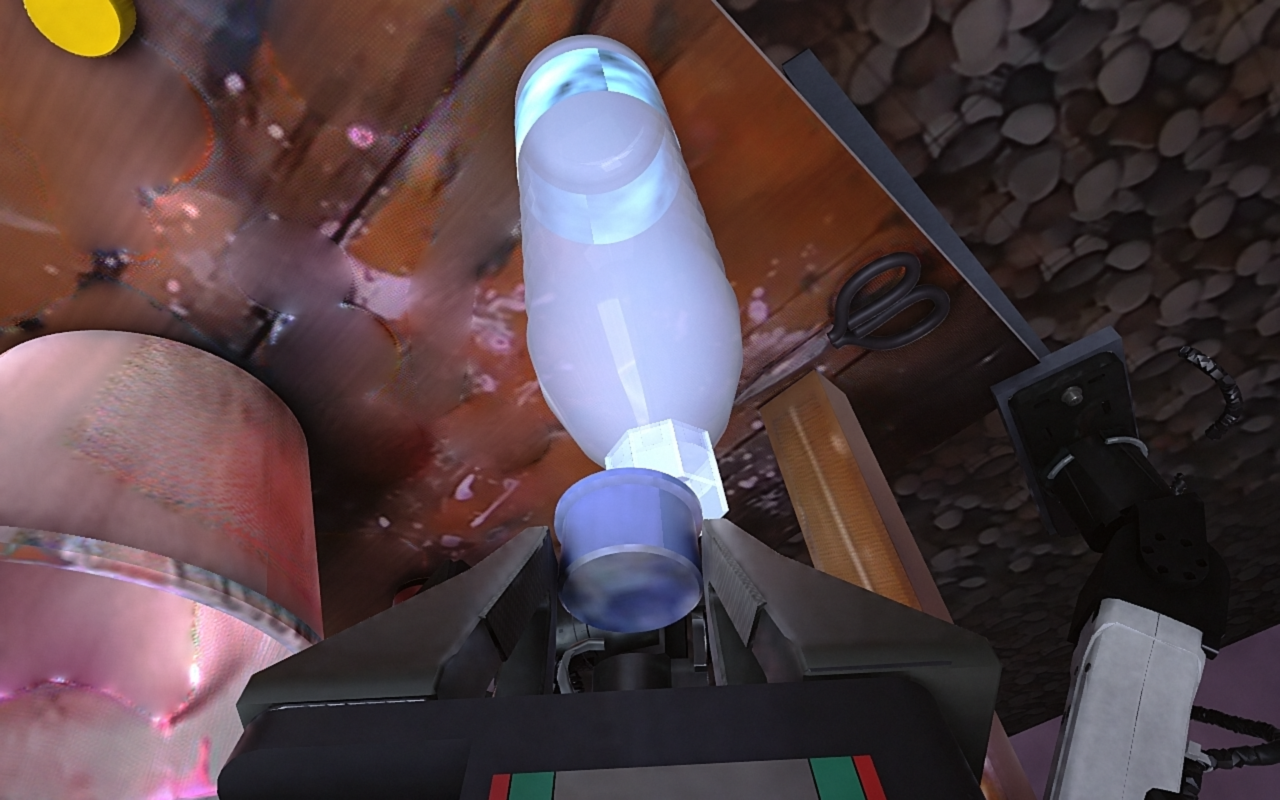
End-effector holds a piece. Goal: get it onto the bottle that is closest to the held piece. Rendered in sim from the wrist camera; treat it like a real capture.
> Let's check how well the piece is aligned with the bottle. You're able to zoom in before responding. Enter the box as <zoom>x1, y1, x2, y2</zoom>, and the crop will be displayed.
<zoom>460, 330, 800, 670</zoom>
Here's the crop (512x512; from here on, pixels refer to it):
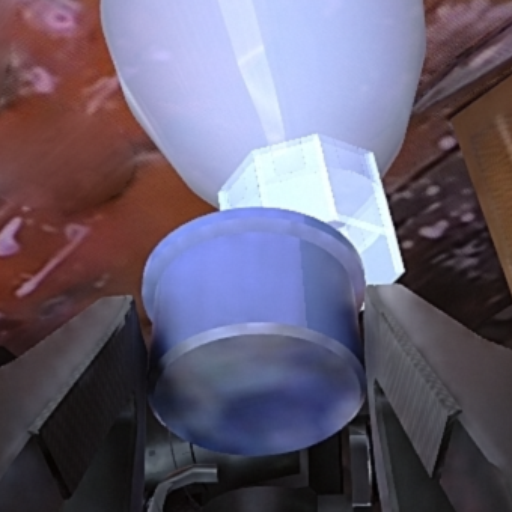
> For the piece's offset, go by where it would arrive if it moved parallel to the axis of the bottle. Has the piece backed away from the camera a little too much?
No
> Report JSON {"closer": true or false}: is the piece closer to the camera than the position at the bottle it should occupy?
{"closer": true}
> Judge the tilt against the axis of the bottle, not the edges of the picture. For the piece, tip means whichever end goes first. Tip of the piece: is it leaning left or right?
Right.
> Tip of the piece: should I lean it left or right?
Left.
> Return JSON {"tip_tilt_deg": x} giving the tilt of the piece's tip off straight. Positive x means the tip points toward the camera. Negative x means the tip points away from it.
{"tip_tilt_deg": -4.7}
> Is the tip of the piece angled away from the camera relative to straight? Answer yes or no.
yes
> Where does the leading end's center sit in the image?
[254, 284]
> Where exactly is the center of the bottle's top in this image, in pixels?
[318, 272]
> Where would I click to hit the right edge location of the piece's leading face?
[364, 272]
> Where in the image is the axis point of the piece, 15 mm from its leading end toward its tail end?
[256, 367]
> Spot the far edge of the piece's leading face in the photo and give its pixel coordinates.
[267, 351]
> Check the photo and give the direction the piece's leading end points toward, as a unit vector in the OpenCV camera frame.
[-0.03, -0.65, 0.76]
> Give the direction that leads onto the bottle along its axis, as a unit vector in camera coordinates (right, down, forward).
[-0.14, -0.70, 0.70]
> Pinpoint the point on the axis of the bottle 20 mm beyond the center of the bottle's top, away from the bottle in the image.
[341, 386]
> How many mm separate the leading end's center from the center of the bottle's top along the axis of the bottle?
3 mm
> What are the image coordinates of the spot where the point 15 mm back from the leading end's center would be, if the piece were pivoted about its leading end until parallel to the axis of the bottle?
[267, 371]
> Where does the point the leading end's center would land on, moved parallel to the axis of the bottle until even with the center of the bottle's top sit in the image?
[251, 269]
